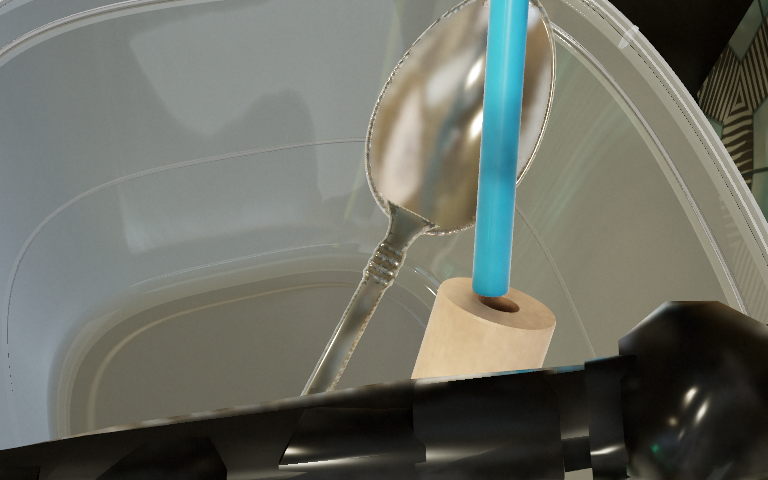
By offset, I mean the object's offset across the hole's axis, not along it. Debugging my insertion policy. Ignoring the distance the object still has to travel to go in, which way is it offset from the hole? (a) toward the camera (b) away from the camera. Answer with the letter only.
b
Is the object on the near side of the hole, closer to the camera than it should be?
No
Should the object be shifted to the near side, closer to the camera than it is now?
Yes
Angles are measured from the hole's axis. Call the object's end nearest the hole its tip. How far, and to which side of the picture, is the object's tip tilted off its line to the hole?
13° to the right
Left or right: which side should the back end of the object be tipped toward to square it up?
Right
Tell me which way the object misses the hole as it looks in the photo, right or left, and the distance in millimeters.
Left, 2.1 millimeters
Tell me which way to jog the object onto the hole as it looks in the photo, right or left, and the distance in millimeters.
Right, 2.1 millimeters
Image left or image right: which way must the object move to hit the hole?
Image right
